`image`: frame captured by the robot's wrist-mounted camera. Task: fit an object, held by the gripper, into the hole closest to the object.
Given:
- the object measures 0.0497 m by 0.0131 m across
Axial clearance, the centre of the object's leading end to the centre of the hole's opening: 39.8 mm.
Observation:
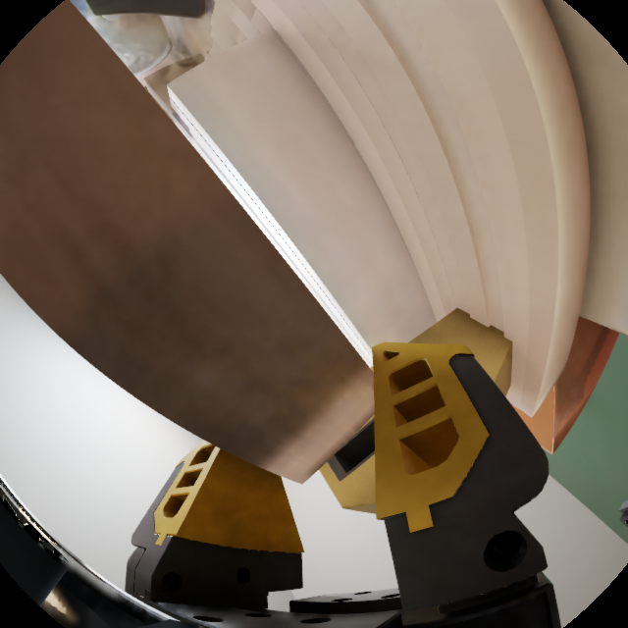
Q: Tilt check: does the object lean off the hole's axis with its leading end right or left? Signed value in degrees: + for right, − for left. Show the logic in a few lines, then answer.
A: Leading end at (338, 432)
50 mm back along its center line: (252, 366)
If it were straight, that would be at (253, 369)
The difference has a component of 2.0 px left
At about 2.86 px/mm, that's 2.0 / 2.86 = 0.7 mm
Its tail end leans asin(0.7 / 50) = 1° that way, so its leading end points right
Answer: +1
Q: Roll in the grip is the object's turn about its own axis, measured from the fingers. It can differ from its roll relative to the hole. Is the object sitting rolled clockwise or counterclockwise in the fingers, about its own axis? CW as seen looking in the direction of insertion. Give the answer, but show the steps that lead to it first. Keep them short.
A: Across its leading end, its midline runs from (295, 473) to (381, 387)
Square in the fingers, that would run from (288, 449) to (396, 410)
So it's rolled about 30° counterclockwise
Answer: counterclockwise
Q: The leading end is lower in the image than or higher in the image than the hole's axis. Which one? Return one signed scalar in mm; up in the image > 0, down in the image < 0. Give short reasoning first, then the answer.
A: Leading end at (338, 432), hole at (376, 433)
Gap along the axis ≈ 39.8 mm
Pushed straight in, it lands at (374, 456)
Its miss has a component of 22.1 px down in the image
Scale that way ≈ 1.75 px/mm
Offset = 22.1 / 1.75 = 12.6 mm
Answer: -12.6
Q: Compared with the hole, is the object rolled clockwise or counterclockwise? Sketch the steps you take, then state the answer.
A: Across its leading end, its midline runs from (295, 473) to (381, 387)
Matched to the hole, that would run from (292, 469) to (385, 391)
So it's rolled about 6° counterclockwise
Answer: counterclockwise
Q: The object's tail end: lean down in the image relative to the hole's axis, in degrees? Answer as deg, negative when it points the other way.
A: -2
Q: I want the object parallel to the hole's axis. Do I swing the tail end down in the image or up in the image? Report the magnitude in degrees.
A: 2° down
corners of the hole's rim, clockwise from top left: (333, 454), (403, 393), (420, 408), (346, 473)
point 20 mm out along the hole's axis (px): (361, 420)
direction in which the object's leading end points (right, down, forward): [0.54, 0.65, 0.54]
